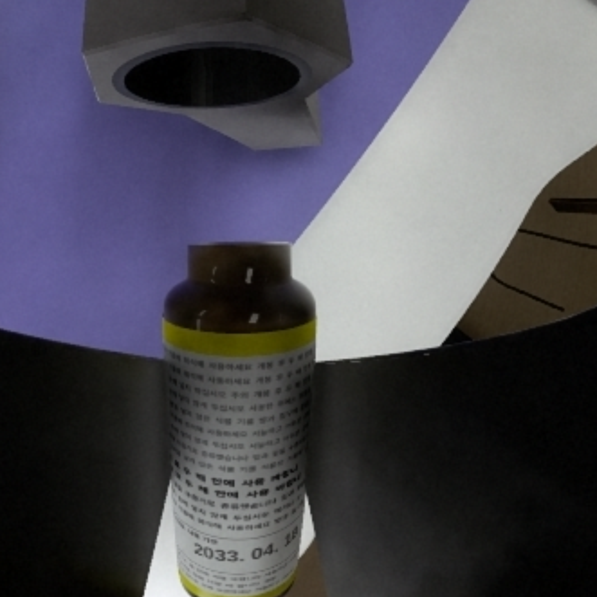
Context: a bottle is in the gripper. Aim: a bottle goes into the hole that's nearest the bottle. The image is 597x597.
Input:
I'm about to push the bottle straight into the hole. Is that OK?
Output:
Not yet. Move the bottle 3 mm to the left and 2 mm away from the viewer. Then guide it straight in.
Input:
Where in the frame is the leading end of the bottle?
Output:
[239, 243]
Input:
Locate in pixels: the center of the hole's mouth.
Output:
[212, 82]
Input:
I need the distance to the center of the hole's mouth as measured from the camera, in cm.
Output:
6.8 cm
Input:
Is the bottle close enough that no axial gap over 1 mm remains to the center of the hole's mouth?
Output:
No
